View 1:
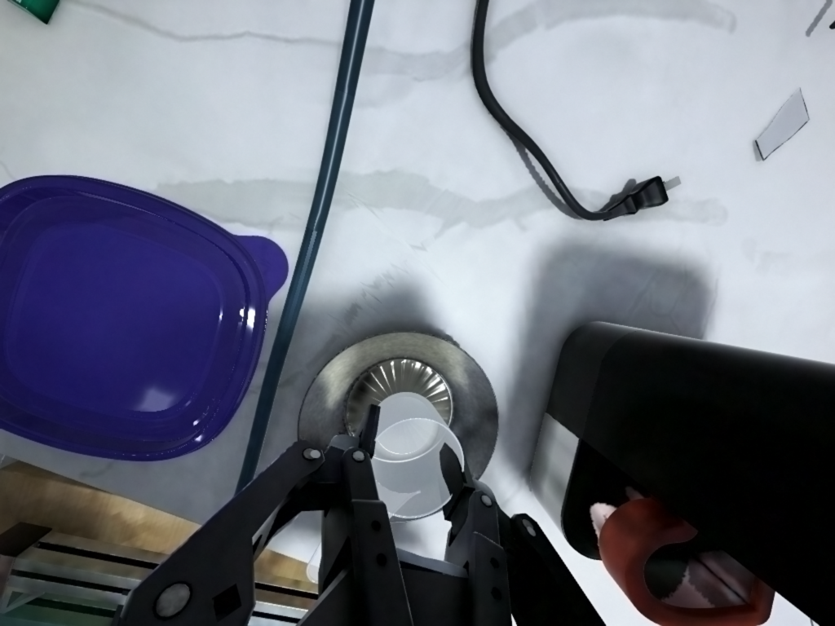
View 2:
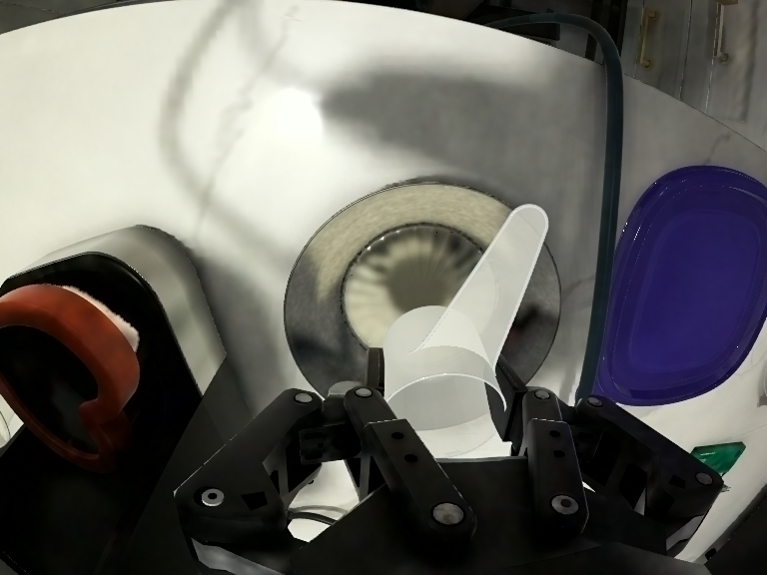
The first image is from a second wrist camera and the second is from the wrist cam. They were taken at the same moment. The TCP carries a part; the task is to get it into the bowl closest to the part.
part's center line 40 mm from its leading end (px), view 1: [412, 458]
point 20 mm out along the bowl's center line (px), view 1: [404, 448]
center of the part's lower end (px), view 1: [404, 424]
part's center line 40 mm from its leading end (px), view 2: [440, 406]
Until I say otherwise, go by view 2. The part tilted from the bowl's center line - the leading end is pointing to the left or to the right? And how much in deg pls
right, 1°
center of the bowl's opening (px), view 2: [427, 327]
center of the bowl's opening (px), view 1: [402, 430]
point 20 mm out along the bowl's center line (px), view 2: [431, 351]
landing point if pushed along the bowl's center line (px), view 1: [403, 421]
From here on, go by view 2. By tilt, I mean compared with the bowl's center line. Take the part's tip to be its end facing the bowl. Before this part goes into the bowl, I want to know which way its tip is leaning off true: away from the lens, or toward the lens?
Toward the lens
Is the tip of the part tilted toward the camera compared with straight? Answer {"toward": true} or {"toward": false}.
{"toward": true}
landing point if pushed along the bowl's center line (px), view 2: [429, 338]
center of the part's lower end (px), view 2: [430, 343]
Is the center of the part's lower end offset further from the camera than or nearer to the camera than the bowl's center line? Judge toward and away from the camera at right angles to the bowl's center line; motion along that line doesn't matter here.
further
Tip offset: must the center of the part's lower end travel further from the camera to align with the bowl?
no
